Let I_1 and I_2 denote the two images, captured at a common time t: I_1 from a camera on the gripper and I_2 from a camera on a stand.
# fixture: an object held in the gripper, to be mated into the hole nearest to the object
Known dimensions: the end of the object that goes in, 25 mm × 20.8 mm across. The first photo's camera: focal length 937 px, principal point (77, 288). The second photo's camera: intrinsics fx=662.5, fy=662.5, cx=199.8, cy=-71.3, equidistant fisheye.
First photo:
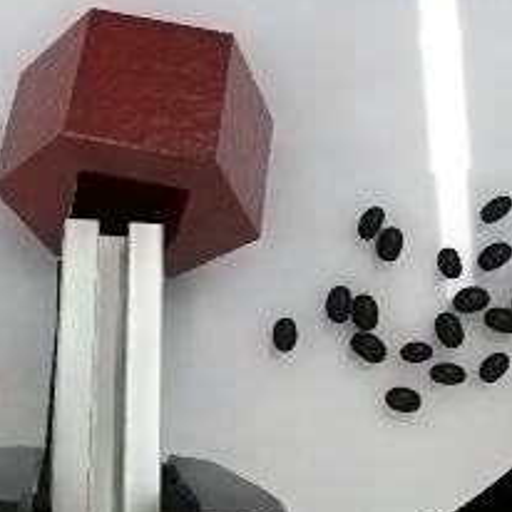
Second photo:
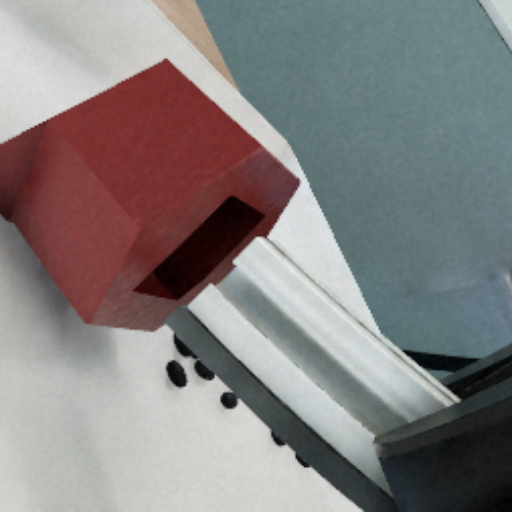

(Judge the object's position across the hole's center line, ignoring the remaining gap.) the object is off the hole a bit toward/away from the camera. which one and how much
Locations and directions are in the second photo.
toward, 2.2 mm
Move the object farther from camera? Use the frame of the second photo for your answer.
Yes
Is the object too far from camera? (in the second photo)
No
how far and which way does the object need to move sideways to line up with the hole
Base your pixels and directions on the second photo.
0.9 mm right
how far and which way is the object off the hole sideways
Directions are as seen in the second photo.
0.9 mm left
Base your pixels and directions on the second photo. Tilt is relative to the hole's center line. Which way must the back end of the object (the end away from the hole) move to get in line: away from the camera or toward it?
Toward it
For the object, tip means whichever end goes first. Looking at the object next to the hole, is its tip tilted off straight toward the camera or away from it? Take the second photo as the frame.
Its tip is tilted off toward the camera.
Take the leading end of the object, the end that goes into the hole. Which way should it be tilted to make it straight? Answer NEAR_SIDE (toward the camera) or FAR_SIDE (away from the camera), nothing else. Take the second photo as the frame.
FAR_SIDE
